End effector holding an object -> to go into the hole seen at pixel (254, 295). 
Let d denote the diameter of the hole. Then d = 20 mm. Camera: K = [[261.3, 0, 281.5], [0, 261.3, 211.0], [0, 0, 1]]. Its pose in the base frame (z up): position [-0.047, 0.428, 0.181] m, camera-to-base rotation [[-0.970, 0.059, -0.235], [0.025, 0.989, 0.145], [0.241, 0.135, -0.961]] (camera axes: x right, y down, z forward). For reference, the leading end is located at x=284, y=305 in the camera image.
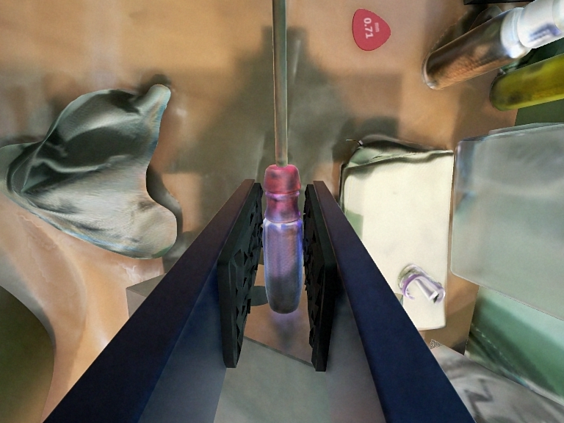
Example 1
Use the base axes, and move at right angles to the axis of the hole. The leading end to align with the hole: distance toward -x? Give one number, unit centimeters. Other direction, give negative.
-1.00
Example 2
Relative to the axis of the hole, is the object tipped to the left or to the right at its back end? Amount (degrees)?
Left, 0.4°
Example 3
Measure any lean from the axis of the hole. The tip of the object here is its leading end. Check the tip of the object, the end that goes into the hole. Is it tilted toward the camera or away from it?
Away from it
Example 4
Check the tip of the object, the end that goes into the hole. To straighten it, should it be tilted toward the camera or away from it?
Toward the camera
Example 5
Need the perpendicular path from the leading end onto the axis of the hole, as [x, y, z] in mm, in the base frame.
[10.0, 0.0, -15.3]
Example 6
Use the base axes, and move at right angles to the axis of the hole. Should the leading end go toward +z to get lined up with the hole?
No
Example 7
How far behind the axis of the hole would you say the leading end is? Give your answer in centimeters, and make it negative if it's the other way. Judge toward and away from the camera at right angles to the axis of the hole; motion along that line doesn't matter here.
-1.33
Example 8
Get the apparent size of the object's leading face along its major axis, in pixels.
30 px
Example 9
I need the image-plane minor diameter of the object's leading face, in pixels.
21 px
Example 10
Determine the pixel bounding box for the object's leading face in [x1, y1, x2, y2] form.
[269, 295, 299, 316]
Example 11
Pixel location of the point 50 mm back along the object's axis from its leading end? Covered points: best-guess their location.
x=282, y=186
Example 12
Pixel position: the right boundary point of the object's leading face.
x=299, y=304
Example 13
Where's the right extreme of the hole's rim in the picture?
x=276, y=293
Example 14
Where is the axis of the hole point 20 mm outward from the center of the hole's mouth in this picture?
x=252, y=252
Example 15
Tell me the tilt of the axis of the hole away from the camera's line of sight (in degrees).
64.2°
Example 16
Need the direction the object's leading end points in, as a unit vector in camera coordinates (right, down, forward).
[0.02, 0.93, 0.36]
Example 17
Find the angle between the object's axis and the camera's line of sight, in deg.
48.9°
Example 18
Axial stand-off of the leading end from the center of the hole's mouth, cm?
0.14 cm
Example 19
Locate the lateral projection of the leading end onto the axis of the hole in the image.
x=254, y=292
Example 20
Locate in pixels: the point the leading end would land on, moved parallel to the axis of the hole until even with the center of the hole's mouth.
x=284, y=308
